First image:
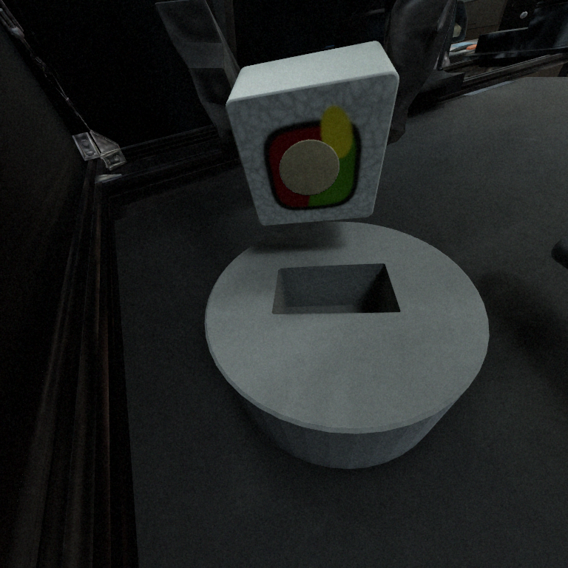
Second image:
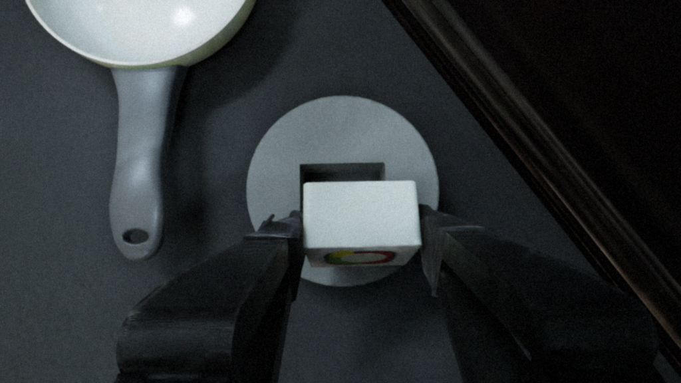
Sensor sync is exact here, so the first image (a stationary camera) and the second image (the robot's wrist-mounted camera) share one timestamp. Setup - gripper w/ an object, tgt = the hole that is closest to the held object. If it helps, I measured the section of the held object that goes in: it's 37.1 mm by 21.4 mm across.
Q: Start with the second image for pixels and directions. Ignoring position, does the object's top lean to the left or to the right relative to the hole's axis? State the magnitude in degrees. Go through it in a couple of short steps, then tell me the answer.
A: Lower end at (357, 240)
30 mm back along its center line: (361, 219)
If it were straight, that would be at (361, 238)
The difference has a component of 0.2 px to the right
At about 3.06 px/mm, that's 0.2 / 3.06 = 0.1 mm
Its top leans asin(0.1 / 30) = 0° that way
=> 0°
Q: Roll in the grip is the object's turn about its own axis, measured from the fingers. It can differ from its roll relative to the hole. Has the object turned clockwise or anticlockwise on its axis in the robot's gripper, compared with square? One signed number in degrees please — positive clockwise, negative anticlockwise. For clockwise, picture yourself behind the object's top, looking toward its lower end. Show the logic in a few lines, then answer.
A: Across its lower end, its midline runs from (311, 241) to (403, 239)
Square in the fingers, that would run from (311, 240) to (403, 239)
So it's rolled about 1° anticlockwise
=> -1
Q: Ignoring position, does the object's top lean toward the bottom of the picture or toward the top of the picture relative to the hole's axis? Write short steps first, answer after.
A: Lower end at (357, 240)
30 mm back along its center line: (361, 219)
If it were straight, that would be at (361, 238)
The difference has a component of 19.5 px toward the top of the picture
At about 3.07 px/mm, that's 19.5 / 3.07 = 6.4 mm
Its top leans asin(6.4 / 30) = 12° that way, so its lower end points toward the bottom of the picture
=> up
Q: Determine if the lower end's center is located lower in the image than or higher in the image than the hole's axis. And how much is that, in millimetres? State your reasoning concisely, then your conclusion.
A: Lower end at (357, 240), hole at (342, 187)
Gap along the axis ≈ 18.9 mm
Pushed straight in, it lands at (355, 241)
Its miss has a component of 53.3 px toward the bottom of the picture
Scale that way ≈ 2.26 px/mm
Offset = 53.3 / 2.26 = 23.6 mm
=> lower, 23.6 mm
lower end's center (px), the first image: (313, 202)
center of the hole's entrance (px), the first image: (331, 287)
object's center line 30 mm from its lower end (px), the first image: (307, 104)
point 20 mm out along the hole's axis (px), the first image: (331, 236)
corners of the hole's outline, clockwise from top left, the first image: (278, 267), (384, 262), (400, 312), (271, 314)
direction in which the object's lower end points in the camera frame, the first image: [0.15, 0.56, 0.82]
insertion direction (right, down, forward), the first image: [0.13, 0.72, 0.68]
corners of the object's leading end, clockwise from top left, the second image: (311, 216), (401, 214), (405, 265), (311, 267)
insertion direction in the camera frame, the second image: [-0.01, 0.13, 0.99]
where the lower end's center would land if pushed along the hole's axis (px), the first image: (315, 246)
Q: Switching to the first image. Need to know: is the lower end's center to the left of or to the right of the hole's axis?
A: left
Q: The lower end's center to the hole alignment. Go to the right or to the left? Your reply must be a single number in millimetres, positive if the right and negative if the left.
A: +5.3
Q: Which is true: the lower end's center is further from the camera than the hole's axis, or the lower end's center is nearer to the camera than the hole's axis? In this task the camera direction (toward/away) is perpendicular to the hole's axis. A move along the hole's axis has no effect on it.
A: further
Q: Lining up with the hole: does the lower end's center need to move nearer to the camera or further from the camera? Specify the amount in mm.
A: nearer, 23.7 mm
